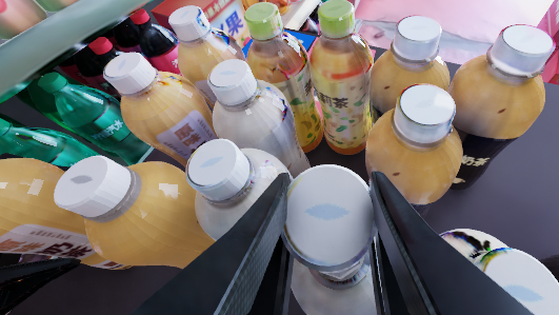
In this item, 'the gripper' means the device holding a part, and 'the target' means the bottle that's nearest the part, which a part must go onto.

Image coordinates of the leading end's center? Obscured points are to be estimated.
[330, 221]
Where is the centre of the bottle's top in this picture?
[336, 242]
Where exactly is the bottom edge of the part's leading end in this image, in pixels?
[331, 273]
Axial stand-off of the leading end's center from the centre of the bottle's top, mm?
Can't tell exactly when looking along the axis: probably 26 to 41 mm. A side view would help.
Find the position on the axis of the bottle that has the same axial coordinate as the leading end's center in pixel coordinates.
[332, 226]
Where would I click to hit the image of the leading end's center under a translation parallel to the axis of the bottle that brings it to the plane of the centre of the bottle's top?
[334, 238]
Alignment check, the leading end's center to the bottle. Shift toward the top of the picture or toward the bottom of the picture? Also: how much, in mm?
1 mm down
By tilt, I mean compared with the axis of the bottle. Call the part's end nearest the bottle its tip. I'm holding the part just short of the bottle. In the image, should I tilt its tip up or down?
Down
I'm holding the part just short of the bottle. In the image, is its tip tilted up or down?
Up
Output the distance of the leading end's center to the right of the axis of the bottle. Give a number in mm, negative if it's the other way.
-1
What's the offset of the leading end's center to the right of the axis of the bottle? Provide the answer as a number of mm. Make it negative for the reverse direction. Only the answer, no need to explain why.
-1
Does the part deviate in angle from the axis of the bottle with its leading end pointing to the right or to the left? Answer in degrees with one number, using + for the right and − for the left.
0
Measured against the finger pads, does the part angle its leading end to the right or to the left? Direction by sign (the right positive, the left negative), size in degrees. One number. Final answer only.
2
